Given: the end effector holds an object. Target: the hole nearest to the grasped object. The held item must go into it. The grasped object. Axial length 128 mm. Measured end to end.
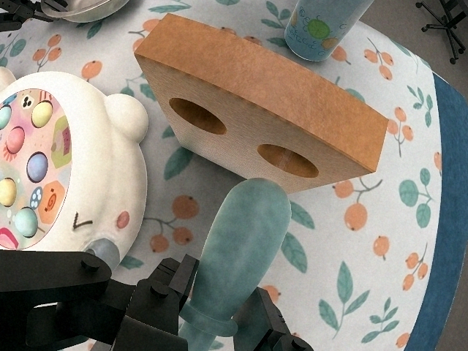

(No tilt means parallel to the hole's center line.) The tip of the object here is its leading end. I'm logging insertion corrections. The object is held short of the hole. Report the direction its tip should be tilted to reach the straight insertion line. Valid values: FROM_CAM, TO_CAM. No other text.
TO_CAM

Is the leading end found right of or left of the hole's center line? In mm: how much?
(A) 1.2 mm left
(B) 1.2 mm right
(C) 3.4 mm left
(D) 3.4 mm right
C

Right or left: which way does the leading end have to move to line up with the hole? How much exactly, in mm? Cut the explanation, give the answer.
right, 3.4 mm
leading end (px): (270, 182)
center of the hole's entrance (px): (287, 162)
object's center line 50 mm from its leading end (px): (223, 283)
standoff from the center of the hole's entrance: 12.4 mm
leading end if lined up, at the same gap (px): (276, 185)
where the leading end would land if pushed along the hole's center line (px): (281, 159)
